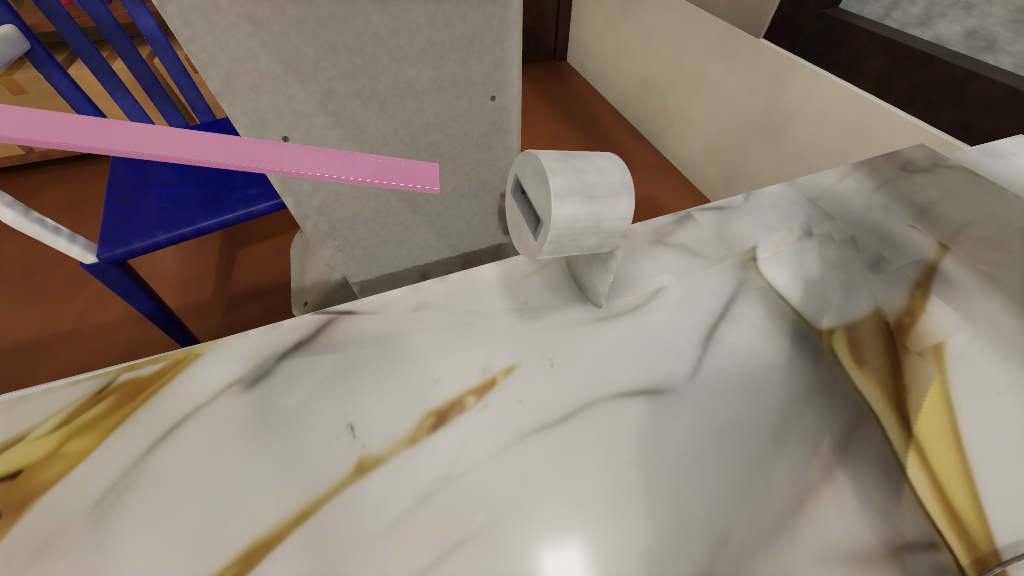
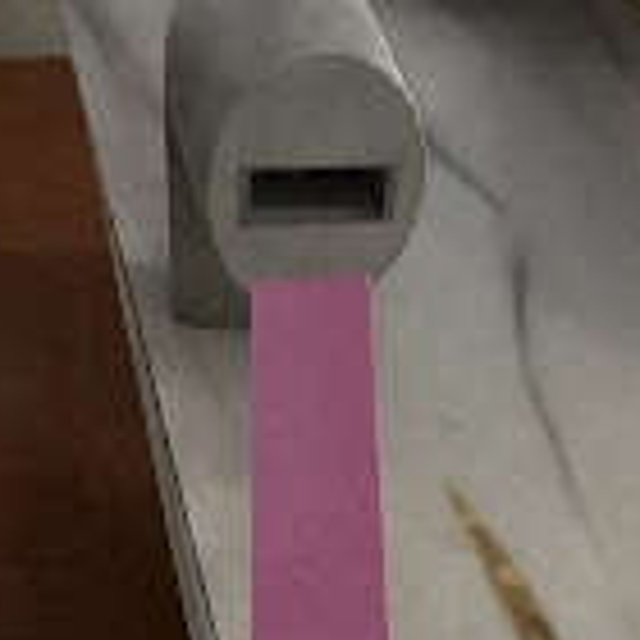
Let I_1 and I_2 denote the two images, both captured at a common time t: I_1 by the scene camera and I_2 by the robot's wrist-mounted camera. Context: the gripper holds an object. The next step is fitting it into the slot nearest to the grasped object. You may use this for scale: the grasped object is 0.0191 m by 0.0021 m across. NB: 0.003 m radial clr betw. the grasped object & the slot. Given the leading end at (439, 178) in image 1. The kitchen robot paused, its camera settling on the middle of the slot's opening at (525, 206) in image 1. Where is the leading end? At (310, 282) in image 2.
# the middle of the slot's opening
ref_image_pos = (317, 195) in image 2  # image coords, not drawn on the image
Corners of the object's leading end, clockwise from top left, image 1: (439, 163), (439, 188), (439, 194), (439, 168)
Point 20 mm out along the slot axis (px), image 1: (476, 208)
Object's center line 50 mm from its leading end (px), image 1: (280, 157)
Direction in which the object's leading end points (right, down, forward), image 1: [0.97, 0.06, 0.24]
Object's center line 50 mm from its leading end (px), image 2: (316, 513)
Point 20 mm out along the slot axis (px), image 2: (347, 270)
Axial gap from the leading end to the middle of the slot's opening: 31.7 mm
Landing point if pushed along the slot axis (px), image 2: (264, 158)
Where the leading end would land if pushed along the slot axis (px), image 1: (520, 177)
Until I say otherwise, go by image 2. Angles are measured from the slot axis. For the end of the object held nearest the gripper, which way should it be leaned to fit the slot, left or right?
right
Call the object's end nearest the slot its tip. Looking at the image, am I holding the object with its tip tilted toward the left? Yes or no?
No
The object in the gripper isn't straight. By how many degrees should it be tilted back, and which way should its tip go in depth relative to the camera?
6°, tip toward the camera
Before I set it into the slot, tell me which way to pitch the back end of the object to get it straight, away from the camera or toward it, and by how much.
Away from the camera by 6°
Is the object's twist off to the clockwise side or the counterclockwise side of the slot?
counterclockwise
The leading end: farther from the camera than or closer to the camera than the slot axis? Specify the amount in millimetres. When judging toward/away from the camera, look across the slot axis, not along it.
Closer, 9.6 mm
